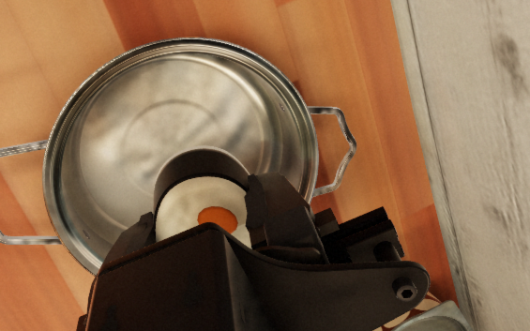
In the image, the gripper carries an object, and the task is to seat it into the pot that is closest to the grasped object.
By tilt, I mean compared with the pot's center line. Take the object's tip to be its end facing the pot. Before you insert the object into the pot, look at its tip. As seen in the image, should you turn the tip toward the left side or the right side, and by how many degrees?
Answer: The left side, 10.3 degrees
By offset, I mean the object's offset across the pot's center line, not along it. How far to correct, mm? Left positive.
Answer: 1.4 mm
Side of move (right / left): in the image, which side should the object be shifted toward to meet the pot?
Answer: Left
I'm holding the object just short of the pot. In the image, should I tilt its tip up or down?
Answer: Down
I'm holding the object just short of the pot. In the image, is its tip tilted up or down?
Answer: Up
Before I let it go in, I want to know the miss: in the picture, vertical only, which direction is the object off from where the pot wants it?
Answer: Down
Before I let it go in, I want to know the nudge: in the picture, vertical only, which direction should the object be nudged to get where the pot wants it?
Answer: Up
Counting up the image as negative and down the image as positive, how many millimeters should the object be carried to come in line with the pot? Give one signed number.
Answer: -0.7 mm
